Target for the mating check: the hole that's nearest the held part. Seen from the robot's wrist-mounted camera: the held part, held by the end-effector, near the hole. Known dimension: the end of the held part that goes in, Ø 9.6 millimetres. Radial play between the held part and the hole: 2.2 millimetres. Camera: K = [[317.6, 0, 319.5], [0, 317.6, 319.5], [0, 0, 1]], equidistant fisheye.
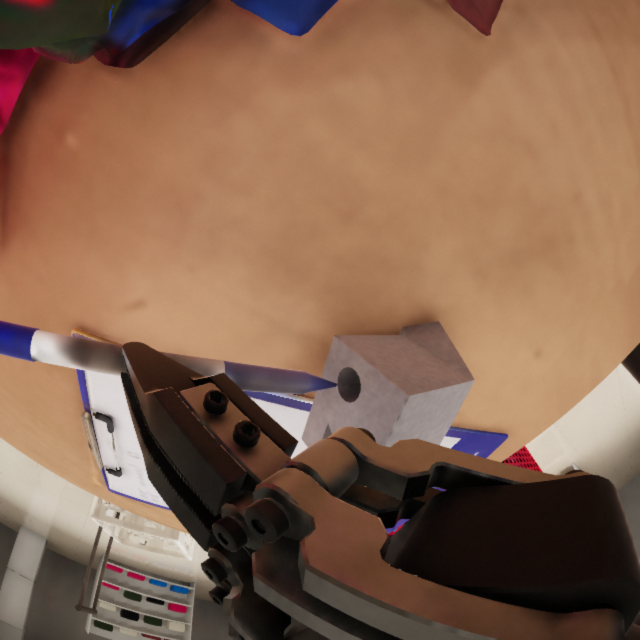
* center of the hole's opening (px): [348, 384]
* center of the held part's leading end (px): [335, 385]
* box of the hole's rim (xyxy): [337, 367, 360, 402]
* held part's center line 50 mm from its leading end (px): [214, 373]
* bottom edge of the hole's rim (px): [350, 402]
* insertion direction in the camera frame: [0.81, 0.03, 0.58]
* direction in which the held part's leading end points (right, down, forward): [0.86, 0.16, 0.49]
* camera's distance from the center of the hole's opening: 12.7 cm
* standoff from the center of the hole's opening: 1.1 mm
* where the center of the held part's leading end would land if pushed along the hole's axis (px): [337, 384]
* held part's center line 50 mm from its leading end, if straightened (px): [217, 395]
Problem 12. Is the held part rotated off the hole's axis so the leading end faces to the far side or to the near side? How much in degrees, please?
near side, 4°
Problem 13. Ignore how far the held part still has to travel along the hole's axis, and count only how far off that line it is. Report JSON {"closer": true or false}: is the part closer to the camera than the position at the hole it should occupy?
{"closer": false}
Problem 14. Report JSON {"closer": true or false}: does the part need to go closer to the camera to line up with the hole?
{"closer": true}
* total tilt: 9°
